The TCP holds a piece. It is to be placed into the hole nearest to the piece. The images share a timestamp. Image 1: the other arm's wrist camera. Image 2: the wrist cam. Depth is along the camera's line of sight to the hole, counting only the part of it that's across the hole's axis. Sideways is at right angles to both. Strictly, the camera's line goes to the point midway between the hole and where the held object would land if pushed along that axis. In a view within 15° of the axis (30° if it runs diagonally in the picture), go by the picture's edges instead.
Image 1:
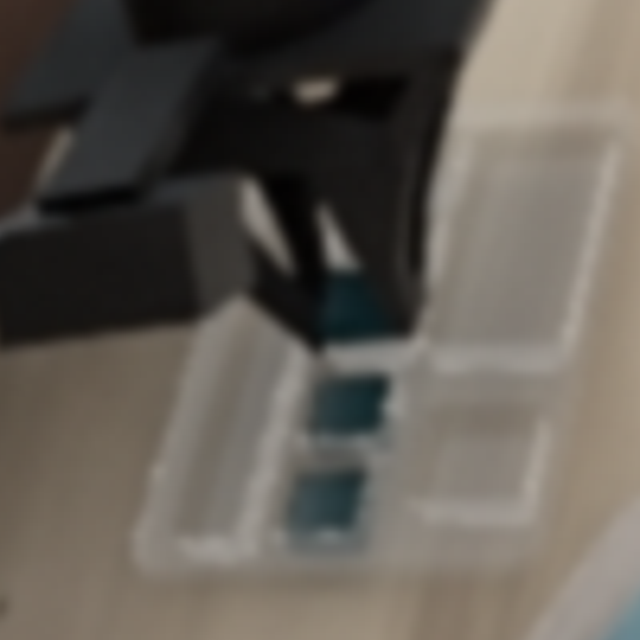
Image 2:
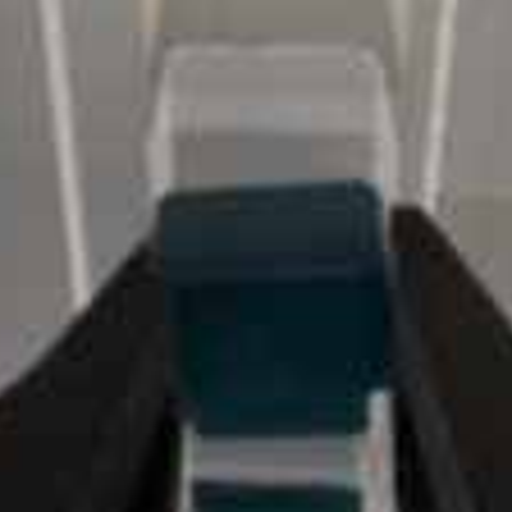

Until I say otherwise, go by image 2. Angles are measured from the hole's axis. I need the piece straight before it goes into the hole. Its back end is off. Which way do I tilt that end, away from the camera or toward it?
Toward the camera.
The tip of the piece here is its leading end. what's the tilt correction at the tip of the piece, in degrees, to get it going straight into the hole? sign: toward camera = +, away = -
-2°
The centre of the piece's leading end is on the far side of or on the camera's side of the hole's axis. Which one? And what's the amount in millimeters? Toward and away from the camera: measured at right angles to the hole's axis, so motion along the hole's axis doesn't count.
2.0 mm to the far side
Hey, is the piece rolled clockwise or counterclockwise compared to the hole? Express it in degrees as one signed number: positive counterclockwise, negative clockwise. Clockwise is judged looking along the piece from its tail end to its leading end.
7
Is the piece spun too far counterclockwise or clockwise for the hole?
Counterclockwise
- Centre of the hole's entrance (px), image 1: [371, 311]
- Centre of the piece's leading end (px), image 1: [370, 314]
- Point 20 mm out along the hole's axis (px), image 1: [349, 262]
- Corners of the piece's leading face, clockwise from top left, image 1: [336, 288], [413, 278], [405, 341], [327, 351]
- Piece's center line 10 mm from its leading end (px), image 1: [359, 291]
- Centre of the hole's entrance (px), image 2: [272, 220]
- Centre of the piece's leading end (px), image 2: [277, 244]
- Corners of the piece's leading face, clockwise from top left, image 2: [151, 180], [380, 167], [394, 305], [185, 314]
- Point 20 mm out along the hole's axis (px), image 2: [271, 414]
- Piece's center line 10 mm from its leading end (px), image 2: [277, 340]
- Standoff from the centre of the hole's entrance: 1.2 mm
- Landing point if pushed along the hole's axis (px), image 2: [277, 234]
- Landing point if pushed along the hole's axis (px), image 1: [371, 317]
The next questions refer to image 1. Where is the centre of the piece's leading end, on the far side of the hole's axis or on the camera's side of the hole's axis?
Camera's side
